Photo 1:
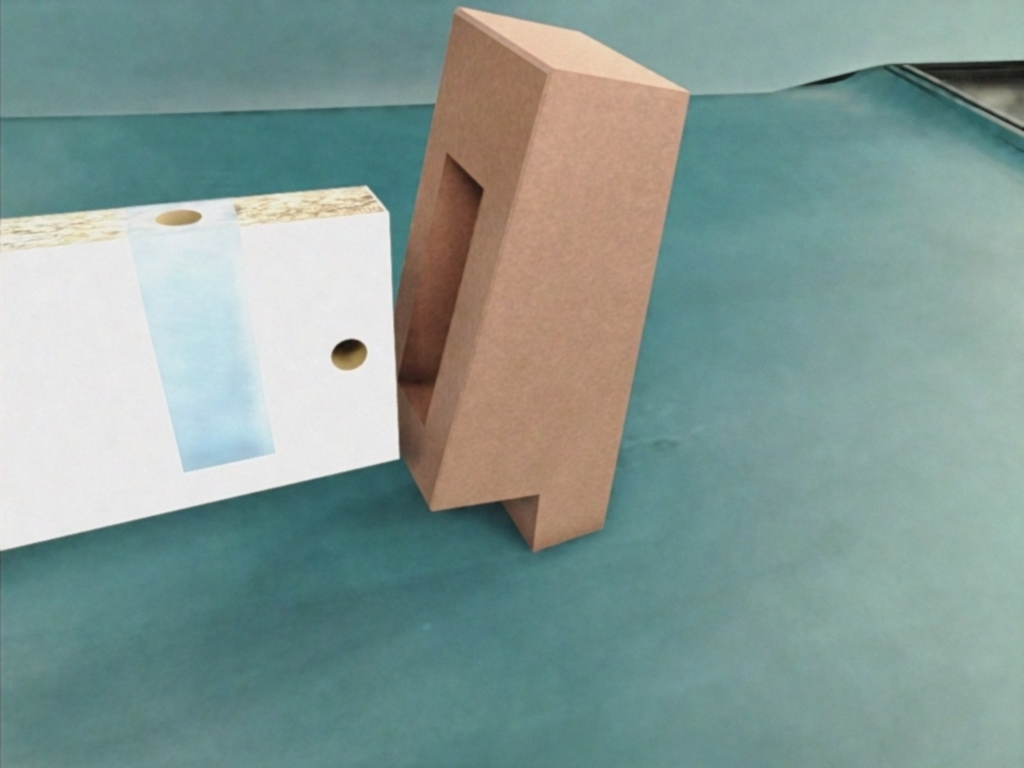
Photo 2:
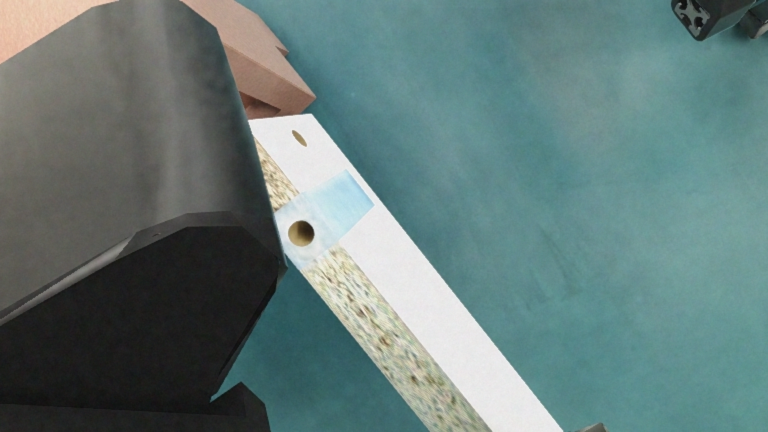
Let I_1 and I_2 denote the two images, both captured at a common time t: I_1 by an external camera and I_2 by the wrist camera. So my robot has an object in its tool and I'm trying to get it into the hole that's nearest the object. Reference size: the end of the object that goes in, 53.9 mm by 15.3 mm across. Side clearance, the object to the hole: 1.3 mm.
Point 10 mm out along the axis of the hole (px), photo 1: (390,297)
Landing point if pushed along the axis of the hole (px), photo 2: (243,102)
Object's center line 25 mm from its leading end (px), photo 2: (313,191)
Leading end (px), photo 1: (383,329)
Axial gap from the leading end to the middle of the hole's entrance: 12.8 mm
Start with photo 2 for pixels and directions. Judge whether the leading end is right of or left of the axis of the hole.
Right
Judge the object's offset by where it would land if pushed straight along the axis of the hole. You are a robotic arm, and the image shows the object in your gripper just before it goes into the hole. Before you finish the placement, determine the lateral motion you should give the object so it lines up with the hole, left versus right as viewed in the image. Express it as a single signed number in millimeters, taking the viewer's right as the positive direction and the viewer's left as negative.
-6.8 mm
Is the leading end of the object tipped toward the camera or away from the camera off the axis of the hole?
Toward
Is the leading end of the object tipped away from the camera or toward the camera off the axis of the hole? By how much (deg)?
10.8° toward
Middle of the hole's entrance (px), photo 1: (435,297)
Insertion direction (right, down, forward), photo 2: [-0.62, -0.77, 0.13]
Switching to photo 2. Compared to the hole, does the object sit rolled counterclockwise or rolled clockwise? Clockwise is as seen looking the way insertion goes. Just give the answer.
Counterclockwise
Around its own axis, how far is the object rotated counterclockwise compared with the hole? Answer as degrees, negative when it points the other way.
6.5
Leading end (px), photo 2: (265,131)
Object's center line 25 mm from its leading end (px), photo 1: (255,350)
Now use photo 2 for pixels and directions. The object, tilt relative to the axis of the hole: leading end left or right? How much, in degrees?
0.9° left
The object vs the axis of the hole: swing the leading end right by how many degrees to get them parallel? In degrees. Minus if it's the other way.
0.9
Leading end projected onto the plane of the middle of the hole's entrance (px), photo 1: (441,327)
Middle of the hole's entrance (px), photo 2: (224,111)
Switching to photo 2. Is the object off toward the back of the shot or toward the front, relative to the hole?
Toward the back
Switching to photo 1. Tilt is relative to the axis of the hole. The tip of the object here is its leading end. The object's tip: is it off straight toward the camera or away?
Toward, by 7.6°.
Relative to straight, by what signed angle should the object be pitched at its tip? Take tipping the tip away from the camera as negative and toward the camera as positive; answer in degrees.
-7.6°
